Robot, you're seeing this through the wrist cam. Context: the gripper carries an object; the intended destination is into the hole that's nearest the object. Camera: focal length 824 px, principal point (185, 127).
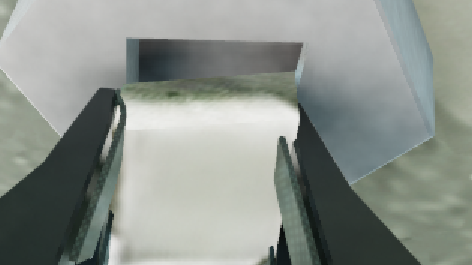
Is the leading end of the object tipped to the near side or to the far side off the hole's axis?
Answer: far side
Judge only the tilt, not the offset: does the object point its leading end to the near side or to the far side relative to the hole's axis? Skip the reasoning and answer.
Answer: far side
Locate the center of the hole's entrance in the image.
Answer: (208, 98)
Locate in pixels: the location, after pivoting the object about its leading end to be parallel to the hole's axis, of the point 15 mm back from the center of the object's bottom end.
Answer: (186, 206)
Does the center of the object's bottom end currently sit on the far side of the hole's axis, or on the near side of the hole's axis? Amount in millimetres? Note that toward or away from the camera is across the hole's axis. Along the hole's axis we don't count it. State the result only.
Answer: 0.2 mm to the far side
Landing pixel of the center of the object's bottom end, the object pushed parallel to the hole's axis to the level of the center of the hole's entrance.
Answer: (209, 99)
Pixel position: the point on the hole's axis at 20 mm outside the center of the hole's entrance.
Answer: (192, 173)
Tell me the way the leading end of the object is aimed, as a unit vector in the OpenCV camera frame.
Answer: [0.06, -0.58, 0.81]
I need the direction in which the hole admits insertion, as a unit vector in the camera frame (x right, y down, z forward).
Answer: [0.18, -0.77, 0.62]
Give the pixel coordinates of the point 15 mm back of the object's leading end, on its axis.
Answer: (196, 192)
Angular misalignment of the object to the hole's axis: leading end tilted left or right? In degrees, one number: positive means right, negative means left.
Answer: -5
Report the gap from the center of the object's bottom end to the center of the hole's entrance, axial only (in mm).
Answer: 12.6
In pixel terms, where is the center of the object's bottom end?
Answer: (199, 145)
